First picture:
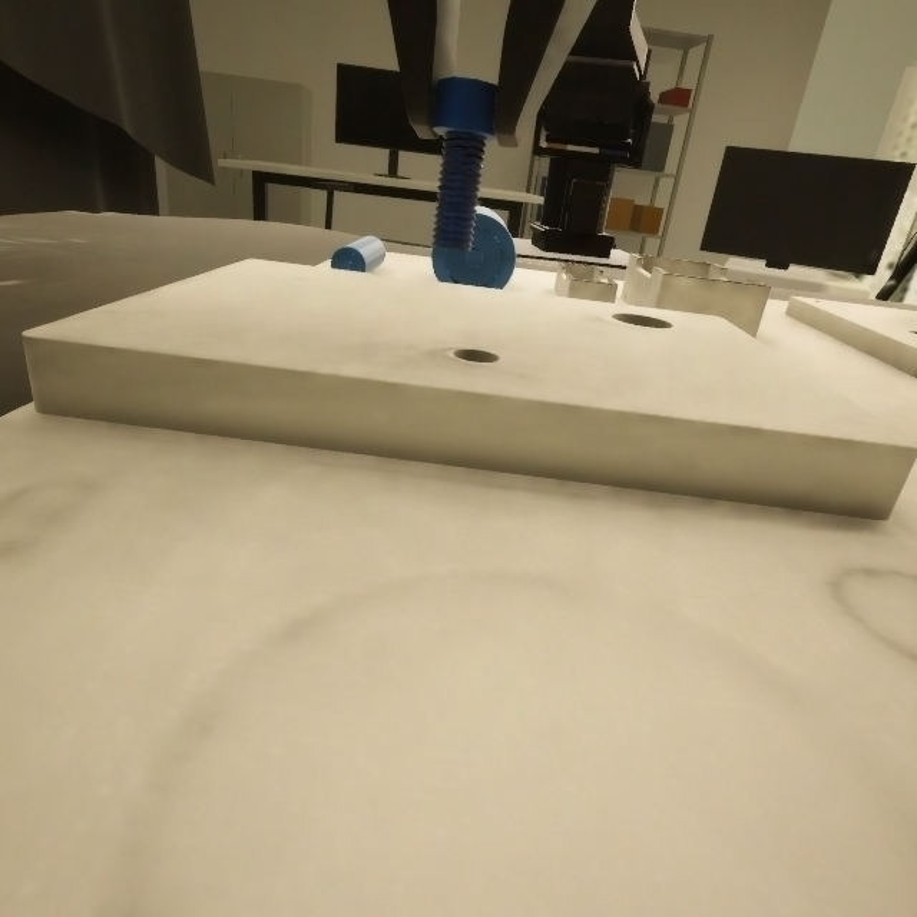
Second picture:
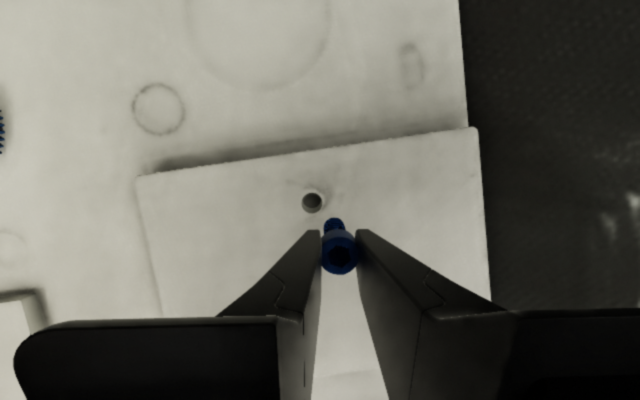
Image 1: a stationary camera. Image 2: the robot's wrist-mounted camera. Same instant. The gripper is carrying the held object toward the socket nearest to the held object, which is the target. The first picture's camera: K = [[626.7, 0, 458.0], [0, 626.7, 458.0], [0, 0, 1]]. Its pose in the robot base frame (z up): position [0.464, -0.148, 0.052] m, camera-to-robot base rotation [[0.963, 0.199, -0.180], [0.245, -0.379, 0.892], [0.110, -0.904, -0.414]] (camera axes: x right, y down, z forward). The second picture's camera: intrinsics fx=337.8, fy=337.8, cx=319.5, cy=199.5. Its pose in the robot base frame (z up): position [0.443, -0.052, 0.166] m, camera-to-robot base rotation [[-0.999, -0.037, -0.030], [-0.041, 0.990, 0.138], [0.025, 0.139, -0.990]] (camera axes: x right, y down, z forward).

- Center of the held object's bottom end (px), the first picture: [451, 248]
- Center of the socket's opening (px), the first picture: [476, 355]
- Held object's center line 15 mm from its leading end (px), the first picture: [461, 164]
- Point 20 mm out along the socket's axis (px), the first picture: [489, 248]
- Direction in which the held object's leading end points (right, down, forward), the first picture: [-0.14, 0.94, 0.32]
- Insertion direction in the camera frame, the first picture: [-0.11, 0.90, 0.41]
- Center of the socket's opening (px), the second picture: [311, 203]
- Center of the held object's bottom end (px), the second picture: [333, 227]
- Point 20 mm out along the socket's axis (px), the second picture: [311, 210]
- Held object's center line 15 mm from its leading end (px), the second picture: [336, 241]
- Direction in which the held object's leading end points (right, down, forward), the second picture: [-0.02, -0.24, 0.97]
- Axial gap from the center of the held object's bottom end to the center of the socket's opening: 18.3 mm
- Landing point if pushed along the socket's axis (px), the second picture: [331, 218]
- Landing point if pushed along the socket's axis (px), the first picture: [441, 340]
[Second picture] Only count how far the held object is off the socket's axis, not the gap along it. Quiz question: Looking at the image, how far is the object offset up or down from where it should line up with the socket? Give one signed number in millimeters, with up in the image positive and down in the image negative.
-6.7 mm
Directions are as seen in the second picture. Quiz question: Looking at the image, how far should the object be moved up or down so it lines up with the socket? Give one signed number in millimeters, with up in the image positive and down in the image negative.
+6.7 mm
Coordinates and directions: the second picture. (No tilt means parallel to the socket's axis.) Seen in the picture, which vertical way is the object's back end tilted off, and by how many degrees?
Down, 6°
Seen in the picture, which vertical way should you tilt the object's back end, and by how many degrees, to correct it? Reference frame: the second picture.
Up, 6°
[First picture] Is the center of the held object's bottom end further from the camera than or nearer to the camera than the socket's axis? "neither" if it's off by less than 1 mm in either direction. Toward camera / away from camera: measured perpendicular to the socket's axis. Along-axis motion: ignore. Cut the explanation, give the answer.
Further
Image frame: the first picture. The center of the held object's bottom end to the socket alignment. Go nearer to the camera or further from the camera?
Nearer
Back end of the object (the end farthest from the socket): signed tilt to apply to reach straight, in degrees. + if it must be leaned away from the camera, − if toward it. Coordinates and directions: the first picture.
-6°
